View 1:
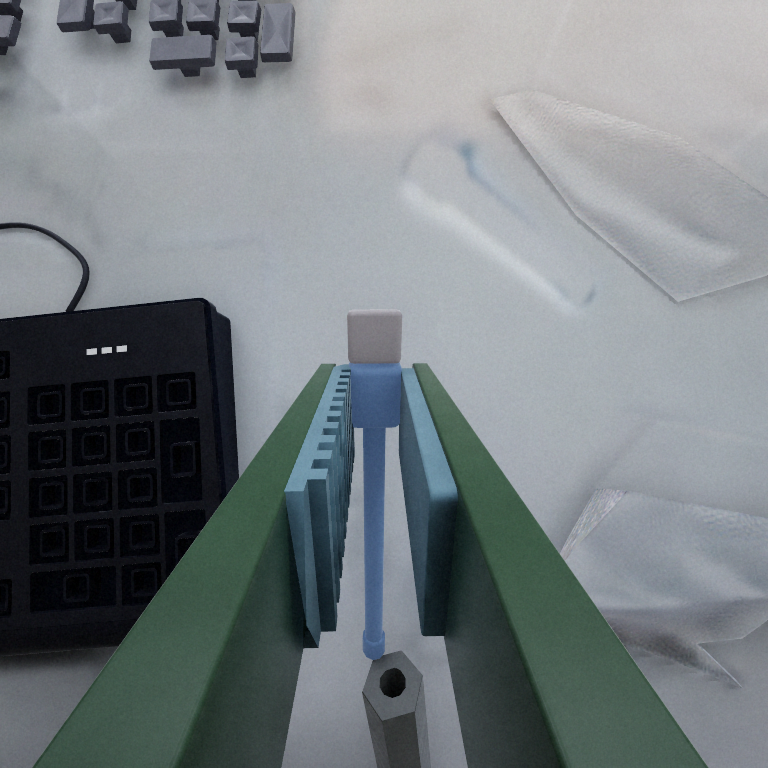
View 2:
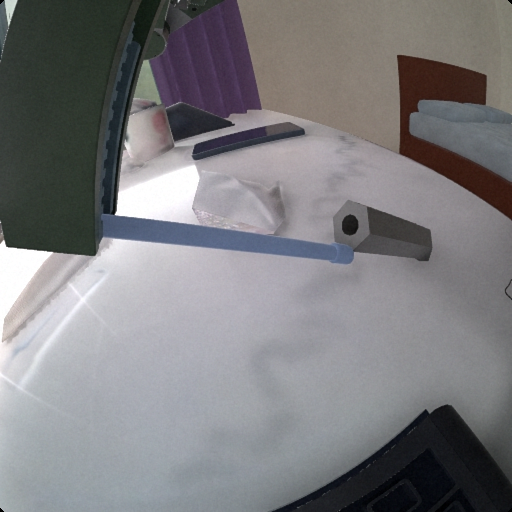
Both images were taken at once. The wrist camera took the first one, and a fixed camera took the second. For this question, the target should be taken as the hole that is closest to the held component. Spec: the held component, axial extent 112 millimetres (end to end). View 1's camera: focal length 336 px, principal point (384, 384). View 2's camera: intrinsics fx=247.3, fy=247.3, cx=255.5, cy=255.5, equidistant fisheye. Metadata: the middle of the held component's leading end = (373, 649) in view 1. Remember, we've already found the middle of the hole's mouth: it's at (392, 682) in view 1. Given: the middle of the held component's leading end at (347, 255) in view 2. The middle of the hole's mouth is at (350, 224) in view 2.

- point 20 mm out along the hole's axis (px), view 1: (386, 640)

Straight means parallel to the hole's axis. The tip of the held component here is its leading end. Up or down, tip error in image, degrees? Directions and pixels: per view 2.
Down 3°
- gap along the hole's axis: 0.9 mm

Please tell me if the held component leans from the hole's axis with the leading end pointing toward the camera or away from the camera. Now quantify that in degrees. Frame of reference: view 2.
5° toward
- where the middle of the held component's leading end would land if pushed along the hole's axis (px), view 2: (349, 255)
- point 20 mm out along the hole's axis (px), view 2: (308, 216)
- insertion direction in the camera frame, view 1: [0.10, 0.93, 0.36]
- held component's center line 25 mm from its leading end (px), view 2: (289, 245)

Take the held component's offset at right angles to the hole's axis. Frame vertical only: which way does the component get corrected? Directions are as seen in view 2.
Toward the top

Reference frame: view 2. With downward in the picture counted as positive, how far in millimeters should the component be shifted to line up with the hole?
-10.7 mm
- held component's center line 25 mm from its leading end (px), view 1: (372, 598)
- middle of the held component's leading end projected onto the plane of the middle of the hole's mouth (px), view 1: (374, 651)
